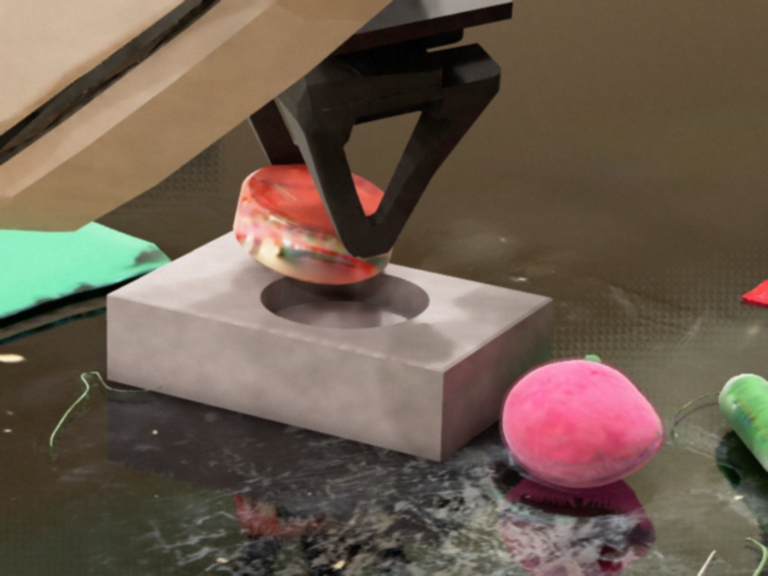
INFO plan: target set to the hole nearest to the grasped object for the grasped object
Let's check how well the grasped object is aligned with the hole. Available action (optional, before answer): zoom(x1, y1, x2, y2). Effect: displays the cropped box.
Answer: zoom(140, 90, 540, 490)
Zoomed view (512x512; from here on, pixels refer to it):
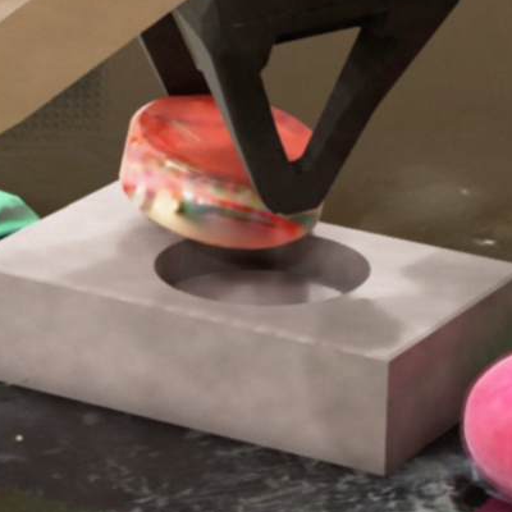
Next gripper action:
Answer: Tilt the grasped object's top 10 deg to the left and 10 deg away from the viewer, pivoting on its bottom. Move the grasped object 11.4 mm to the right and 23.6 mm toward the viewer. Then guide it straight in.
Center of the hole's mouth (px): (262, 266)
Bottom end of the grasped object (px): (218, 199)
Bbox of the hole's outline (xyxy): [153, 229, 370, 305]
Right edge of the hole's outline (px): (370, 268)
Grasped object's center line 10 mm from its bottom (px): (226, 165)
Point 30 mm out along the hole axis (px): (264, 153)
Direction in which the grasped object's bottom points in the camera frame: [-0.21, 0.85, 0.48]
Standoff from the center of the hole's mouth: 9.3 mm
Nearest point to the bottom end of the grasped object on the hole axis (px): (263, 231)
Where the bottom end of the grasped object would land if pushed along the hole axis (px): (218, 233)
